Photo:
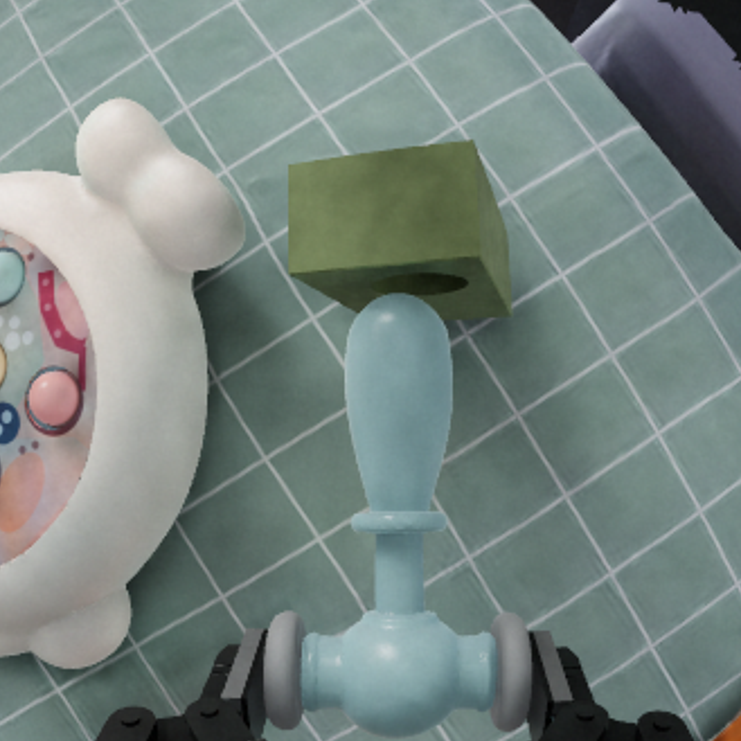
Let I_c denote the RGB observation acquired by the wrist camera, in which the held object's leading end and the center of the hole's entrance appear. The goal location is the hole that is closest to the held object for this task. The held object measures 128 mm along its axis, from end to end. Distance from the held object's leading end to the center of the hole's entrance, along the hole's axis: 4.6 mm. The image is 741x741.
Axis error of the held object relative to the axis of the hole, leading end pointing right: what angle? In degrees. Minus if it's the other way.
1
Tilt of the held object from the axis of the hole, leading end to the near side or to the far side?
far side
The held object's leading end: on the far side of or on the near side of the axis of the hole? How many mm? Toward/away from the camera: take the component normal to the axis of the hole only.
Hard to tell from this view: somewhere between 9.0 mm to the near side and 4.0 mm to the far side. A closer look or another angle would help.
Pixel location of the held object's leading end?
(397, 295)
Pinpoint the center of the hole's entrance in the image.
(418, 285)
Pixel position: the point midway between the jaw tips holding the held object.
(397, 655)
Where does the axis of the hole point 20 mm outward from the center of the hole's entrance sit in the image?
(420, 349)
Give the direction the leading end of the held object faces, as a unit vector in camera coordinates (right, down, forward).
[0.01, -0.99, 0.14]
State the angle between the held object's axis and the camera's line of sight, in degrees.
71
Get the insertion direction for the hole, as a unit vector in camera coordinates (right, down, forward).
[-0.02, -1.00, 0.03]
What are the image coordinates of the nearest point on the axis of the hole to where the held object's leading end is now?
(419, 300)
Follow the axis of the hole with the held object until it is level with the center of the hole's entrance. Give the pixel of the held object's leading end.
(396, 280)
